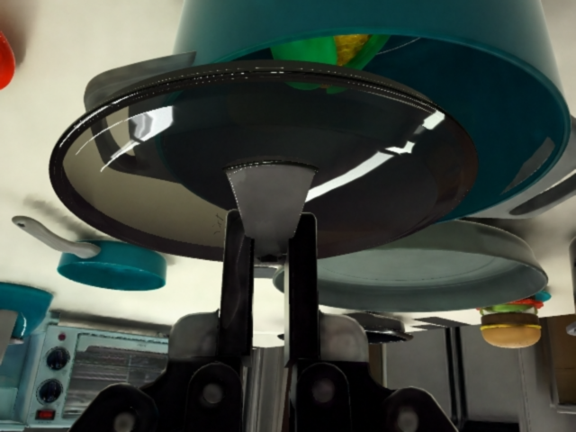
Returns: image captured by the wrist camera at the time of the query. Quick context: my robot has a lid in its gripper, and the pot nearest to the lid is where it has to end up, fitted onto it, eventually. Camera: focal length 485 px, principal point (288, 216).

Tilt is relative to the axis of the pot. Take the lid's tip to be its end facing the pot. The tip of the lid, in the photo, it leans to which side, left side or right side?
left

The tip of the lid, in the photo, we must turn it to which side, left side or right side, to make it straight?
right

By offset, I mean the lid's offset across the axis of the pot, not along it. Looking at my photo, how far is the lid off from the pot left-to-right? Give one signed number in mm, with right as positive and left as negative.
-23.9 mm

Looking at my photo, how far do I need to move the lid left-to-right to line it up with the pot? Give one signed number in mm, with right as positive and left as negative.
+23.9 mm

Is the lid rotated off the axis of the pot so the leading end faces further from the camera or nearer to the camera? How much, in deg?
1 degree further

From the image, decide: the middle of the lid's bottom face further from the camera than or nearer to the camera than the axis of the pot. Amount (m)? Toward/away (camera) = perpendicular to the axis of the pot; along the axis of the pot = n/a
0.0015 m nearer

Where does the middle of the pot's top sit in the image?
(351, 168)

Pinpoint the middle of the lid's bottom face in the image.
(267, 187)

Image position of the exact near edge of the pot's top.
(380, 28)

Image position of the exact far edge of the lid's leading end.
(277, 248)

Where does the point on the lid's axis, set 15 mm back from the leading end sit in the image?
(269, 236)

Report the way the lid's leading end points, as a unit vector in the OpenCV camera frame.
[-0.04, -0.92, 0.39]

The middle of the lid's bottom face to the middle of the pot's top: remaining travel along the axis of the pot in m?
0.0077 m

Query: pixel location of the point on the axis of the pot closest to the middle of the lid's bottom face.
(351, 192)

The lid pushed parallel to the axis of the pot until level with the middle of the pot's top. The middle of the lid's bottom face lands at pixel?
(269, 163)

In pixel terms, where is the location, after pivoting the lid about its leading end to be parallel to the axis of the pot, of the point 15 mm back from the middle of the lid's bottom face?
(264, 236)
